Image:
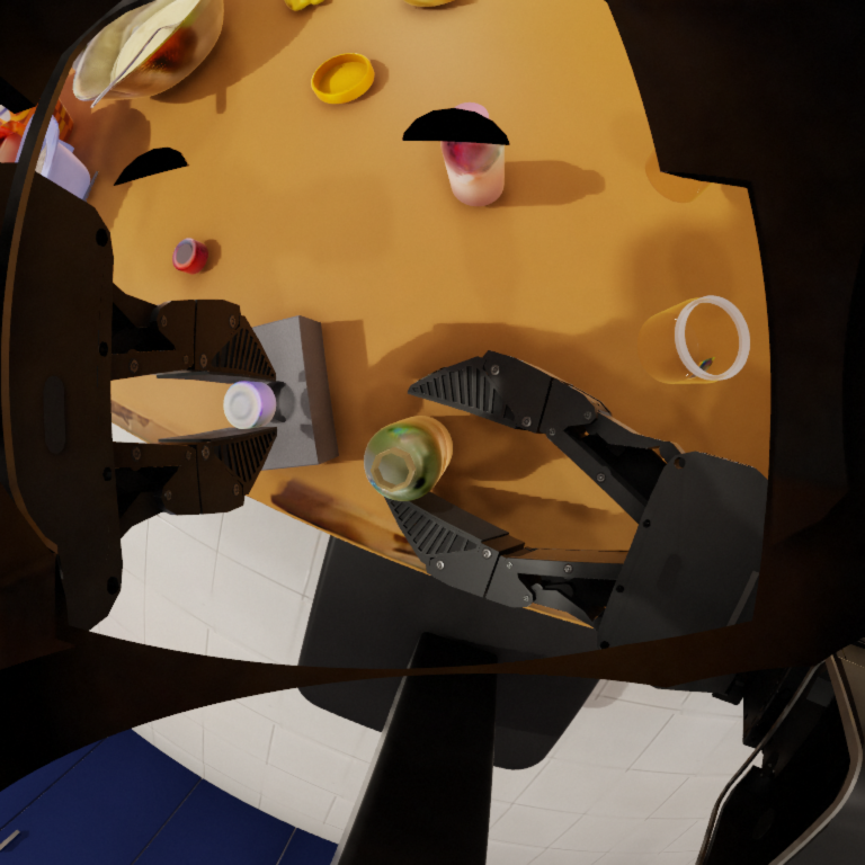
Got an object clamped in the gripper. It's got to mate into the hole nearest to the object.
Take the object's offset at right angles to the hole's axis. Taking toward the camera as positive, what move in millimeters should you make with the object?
-2.9 mm
